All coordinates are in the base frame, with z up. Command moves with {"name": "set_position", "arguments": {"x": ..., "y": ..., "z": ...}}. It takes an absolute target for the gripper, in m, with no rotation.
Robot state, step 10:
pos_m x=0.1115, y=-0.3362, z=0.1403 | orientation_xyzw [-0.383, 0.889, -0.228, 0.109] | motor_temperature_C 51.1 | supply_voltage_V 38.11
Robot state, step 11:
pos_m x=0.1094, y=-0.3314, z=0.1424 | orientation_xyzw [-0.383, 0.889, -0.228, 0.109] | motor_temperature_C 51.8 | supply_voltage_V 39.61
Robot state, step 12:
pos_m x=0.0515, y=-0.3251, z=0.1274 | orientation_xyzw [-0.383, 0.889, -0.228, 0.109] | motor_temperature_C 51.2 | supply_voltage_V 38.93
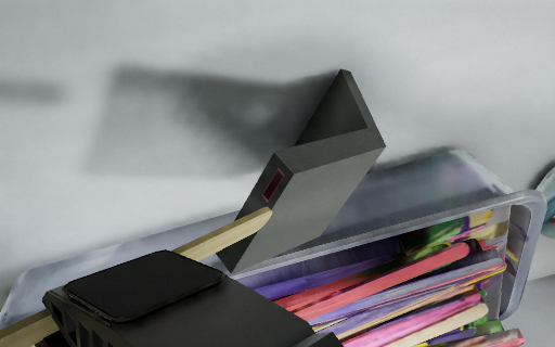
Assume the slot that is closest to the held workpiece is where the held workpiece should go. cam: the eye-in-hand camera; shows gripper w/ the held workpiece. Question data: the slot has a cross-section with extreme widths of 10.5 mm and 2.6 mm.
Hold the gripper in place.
{"name": "set_position", "arguments": {"x": 0.0515, "y": -0.3251, "z": 0.1274}}
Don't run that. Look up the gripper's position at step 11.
x=0.1094, y=-0.3314, z=0.1424
